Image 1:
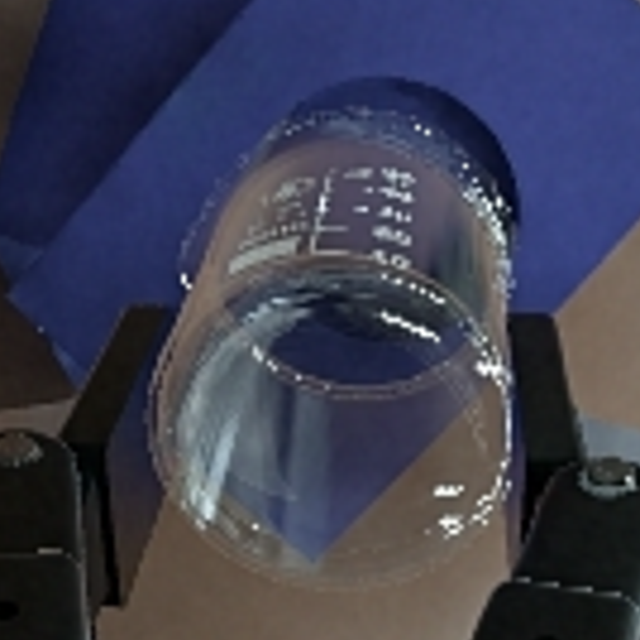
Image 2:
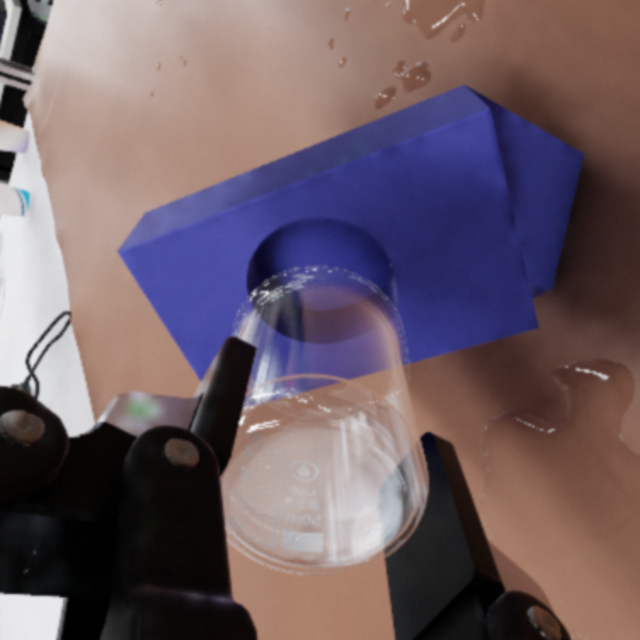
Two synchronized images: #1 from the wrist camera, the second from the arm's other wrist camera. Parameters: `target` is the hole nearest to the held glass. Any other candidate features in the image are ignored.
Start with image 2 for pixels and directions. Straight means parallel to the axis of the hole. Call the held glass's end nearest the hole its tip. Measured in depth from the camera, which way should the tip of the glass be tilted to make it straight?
Toward the camera
